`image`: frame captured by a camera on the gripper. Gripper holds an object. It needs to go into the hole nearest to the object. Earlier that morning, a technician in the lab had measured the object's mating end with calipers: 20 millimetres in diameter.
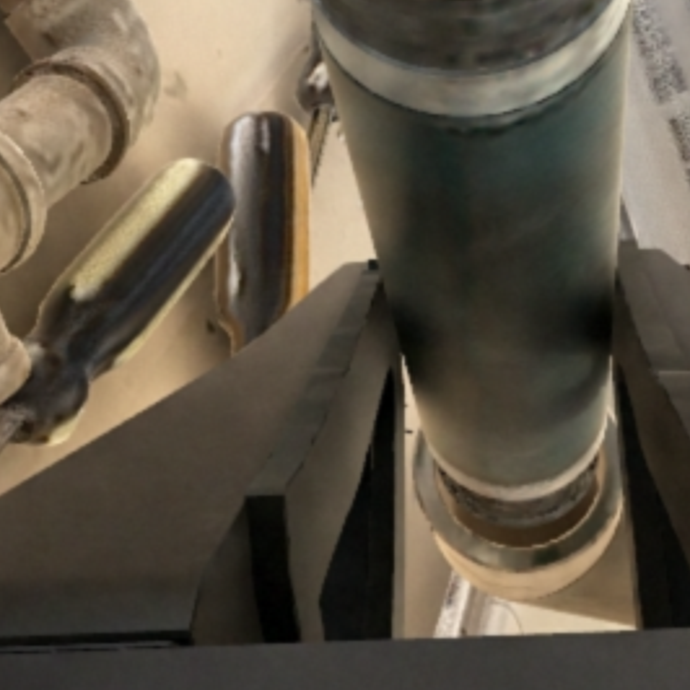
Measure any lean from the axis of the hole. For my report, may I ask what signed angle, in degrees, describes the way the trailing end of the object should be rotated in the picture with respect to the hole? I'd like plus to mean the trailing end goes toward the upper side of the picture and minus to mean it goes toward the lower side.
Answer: -5.4°
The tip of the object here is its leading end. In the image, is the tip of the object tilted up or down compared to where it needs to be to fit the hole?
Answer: down
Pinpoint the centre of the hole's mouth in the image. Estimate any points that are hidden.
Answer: (519, 462)
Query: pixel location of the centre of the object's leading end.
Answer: (517, 447)
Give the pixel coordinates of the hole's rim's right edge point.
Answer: (603, 461)
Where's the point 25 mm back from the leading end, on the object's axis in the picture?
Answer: (510, 378)
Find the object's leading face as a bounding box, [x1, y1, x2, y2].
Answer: [435, 370, 599, 528]
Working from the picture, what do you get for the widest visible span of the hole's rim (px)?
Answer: 167
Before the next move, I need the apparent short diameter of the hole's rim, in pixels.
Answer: 163
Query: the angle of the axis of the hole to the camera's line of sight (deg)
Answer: 11.4
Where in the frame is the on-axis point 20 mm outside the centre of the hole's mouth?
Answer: (514, 428)
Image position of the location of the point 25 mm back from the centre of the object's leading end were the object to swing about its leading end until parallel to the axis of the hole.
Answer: (510, 399)
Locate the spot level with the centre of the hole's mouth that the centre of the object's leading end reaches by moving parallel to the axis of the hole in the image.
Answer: (519, 462)
